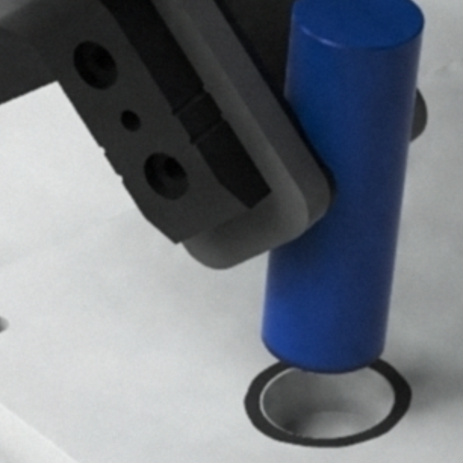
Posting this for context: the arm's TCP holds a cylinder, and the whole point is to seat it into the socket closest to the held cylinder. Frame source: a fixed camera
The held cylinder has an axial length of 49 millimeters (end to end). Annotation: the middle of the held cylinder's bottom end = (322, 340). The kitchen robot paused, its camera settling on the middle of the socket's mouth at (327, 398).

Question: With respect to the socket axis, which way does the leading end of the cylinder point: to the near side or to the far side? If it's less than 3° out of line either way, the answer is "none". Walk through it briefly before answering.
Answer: If it were straight, the cylinder would be seen about 56° from end-on
It's seen about 54° from end-on
Its top leans 56 - 54 = 2° to the near side, so its leading end points to the far side
=> none
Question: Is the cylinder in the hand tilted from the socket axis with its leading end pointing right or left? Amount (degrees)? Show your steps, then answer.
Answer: Leading end at (322, 340)
30 mm back along its center line: (344, 144)
If it were straight, that would be at (314, 140)
The difference has a component of 29.2 px right
At about 8.1 px/mm, that's 29.2 / 8.1 = 3.6 mm
Its top leans asin(3.6 / 30) = 7° that way, so its leading end points left
=> 7° left
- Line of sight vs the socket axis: 55°
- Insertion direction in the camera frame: [0.07, 0.84, 0.54]
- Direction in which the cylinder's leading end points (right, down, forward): [-0.05, 0.82, 0.57]
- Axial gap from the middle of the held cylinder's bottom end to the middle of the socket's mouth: 9.3 mm
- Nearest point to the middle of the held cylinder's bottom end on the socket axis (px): (325, 339)
